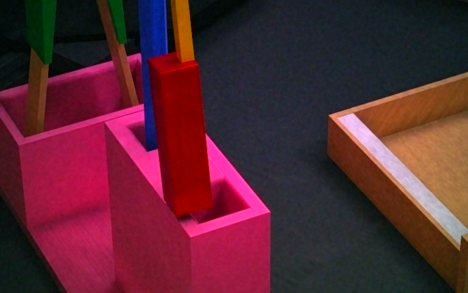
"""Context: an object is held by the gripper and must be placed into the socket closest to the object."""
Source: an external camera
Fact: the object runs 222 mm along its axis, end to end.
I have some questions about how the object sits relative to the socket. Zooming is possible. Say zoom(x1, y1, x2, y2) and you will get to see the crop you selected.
zoom(70, 113, 250, 293)
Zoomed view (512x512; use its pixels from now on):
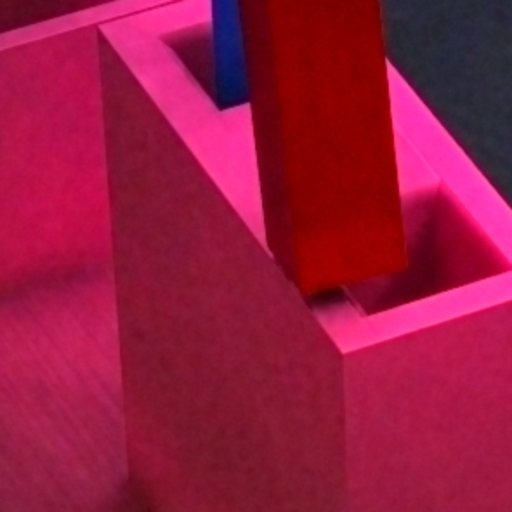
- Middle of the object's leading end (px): (336, 258)
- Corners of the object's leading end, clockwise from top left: (266, 247), (370, 220), (408, 269), (302, 296)
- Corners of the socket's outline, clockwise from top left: (295, 224), (439, 180), (510, 268), (363, 314)
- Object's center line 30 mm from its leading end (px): (314, 60)
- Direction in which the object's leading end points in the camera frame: [0.08, 0.88, 0.47]
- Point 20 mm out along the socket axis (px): (399, 128)
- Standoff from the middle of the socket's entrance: 3 mm
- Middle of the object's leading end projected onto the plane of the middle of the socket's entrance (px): (337, 276)
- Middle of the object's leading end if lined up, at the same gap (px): (401, 228)
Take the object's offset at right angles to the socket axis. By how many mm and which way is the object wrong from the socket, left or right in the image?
9 mm left
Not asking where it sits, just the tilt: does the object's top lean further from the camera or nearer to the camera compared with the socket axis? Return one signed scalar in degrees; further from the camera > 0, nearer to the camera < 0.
9
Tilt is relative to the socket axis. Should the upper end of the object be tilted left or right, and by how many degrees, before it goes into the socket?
Right, 4 degrees
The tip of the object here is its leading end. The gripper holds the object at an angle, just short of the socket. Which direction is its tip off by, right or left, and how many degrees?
Right, 4 degrees
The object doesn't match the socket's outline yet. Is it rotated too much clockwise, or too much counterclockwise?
It's rotated too much clockwise.
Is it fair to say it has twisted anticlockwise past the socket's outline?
No
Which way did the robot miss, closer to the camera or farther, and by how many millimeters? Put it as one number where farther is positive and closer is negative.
-6 mm
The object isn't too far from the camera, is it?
No, it isn't.
